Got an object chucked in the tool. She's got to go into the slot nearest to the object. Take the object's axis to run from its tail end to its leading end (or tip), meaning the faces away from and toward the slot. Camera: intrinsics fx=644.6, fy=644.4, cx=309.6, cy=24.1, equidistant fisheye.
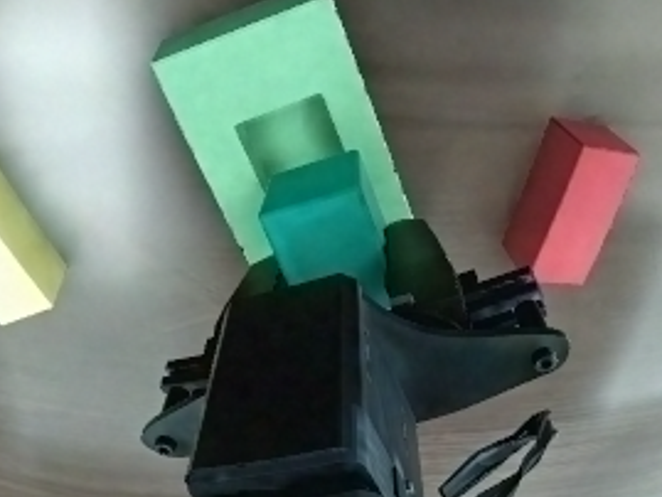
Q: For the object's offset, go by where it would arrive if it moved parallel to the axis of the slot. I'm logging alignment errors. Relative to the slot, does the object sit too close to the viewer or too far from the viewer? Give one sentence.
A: It sits too far from the viewer.

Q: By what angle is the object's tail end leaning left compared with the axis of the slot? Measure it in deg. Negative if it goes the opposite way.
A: 7

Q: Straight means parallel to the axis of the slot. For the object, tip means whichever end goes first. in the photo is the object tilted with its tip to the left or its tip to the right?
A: right

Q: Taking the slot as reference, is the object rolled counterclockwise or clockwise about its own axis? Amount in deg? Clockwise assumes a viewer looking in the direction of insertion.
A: 1° clockwise

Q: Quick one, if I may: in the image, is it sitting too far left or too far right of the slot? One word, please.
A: right

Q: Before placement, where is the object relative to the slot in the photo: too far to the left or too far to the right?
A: It's too far to the right.

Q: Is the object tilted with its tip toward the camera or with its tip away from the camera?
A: It's tilted 6° with its tip away from the camera.

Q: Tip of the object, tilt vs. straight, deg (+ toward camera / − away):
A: -6°

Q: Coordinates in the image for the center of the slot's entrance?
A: [311, 187]

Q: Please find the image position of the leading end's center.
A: [345, 242]

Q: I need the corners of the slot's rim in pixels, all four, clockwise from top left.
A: [232, 125], [321, 91], [381, 241], [301, 270]

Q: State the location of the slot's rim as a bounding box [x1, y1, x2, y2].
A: [232, 91, 381, 270]

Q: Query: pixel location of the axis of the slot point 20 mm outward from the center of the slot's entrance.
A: [316, 218]

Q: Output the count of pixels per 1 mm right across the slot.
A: 3.0

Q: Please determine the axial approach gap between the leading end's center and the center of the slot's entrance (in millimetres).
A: 17

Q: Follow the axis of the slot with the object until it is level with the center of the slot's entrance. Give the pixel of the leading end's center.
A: [338, 216]

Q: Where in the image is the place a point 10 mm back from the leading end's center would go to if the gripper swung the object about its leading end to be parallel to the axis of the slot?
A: [349, 260]

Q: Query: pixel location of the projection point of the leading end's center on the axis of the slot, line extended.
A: [315, 213]
